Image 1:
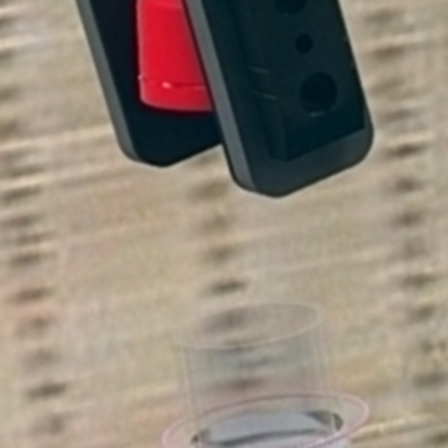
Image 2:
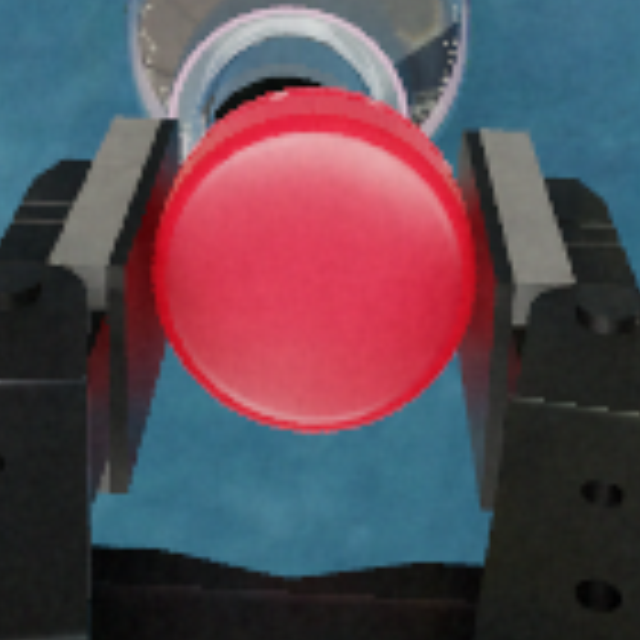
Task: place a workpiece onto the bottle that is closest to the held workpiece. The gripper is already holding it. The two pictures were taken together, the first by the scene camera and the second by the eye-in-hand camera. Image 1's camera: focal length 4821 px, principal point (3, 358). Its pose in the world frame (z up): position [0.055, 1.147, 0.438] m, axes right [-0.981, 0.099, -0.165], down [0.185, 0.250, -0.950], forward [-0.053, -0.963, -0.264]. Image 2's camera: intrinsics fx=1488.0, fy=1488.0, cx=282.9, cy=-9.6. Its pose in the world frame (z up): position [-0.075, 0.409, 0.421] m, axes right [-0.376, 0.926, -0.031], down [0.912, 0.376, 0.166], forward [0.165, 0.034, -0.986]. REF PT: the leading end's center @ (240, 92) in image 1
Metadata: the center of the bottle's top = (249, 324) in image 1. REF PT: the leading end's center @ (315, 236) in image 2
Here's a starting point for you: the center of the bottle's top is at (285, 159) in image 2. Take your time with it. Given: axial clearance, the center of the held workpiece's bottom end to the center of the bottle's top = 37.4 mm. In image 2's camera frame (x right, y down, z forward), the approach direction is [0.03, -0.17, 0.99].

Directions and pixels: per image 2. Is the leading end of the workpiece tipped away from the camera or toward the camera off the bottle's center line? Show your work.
If it were straight, the workpiece would be seen about 19° from end-on
It's seen about 13° from end-on
Its tail end leans 19 - 13 = 6° toward the camera, so its leading end points away from the camera
Answer: away
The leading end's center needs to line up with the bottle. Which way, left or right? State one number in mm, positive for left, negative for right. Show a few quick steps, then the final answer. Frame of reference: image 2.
Leading end at (315, 236), bottle at (285, 159)
Gap along the axis ≈ 37.4 mm
Pushed straight on, it lands at (318, 139)
Its miss has a component of 31.2 px right
Scale that way ≈ 7.89 px/mm
Offset = 31.2 / 7.89 = 4.0 mm
Answer: 4.0
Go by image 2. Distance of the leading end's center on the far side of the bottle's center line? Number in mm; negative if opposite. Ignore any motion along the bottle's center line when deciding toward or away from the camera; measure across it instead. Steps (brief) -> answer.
Image 2: leading end at (315, 236), bottle at (285, 159)
Image 1: leading end at (240, 92), bottle at (249, 324)
Let g be the gap along the axis, d the offset away from image 2's camera, and s the offset to the right in image 2
s ≈ 3.9 mm
In image 2 it looks 7.4 mm out along the axis: 0.28 g + 0.96 d - 0.04 s = 7.4
In image 1 it looks 35.4 mm out along the axis: 0.96 g - 0.11 d - 0.24 s = 35.4
Solving: g = 37.5 mm, d = -3.1 mm
Answer: -3.1
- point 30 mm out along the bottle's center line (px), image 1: (219, 139)
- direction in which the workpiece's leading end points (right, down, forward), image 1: [0.07, 0.97, 0.22]
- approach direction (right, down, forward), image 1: [0.17, 0.95, 0.26]
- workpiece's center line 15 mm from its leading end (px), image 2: (314, 273)
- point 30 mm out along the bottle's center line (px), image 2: (277, 236)
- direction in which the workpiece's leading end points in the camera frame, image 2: [0.03, -0.06, 1.00]
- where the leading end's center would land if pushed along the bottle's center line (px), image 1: (277, 323)
